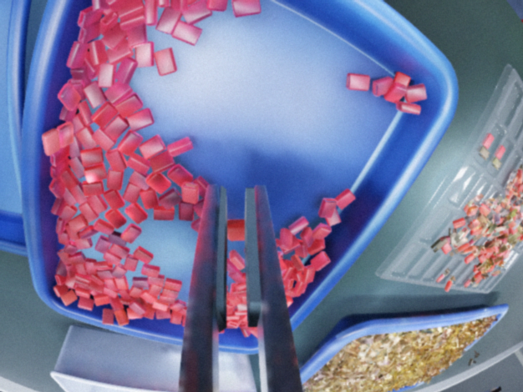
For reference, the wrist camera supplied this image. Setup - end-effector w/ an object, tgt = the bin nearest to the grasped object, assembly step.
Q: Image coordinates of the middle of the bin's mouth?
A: (201, 221)
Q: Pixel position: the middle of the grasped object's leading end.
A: (236, 224)
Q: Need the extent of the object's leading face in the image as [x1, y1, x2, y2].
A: [226, 218, 246, 231]
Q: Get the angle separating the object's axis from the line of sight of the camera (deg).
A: 61°
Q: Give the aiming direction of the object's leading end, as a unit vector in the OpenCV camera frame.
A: [-0.05, -0.83, 0.55]
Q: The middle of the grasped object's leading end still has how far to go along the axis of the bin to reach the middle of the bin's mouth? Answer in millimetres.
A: 14 mm
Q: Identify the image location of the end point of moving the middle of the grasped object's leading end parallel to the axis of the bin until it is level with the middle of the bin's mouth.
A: (234, 206)
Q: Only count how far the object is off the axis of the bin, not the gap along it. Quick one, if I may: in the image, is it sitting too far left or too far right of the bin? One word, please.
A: right
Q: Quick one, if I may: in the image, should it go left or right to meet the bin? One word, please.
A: left
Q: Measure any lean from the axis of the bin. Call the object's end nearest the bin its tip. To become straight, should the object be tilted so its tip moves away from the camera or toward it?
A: It should be tilted so its tip moves away from the camera.
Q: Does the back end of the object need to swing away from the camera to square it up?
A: No
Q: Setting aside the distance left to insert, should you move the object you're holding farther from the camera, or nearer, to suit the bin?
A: Farther
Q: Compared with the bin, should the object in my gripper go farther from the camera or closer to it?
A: It should go farther from the camera.
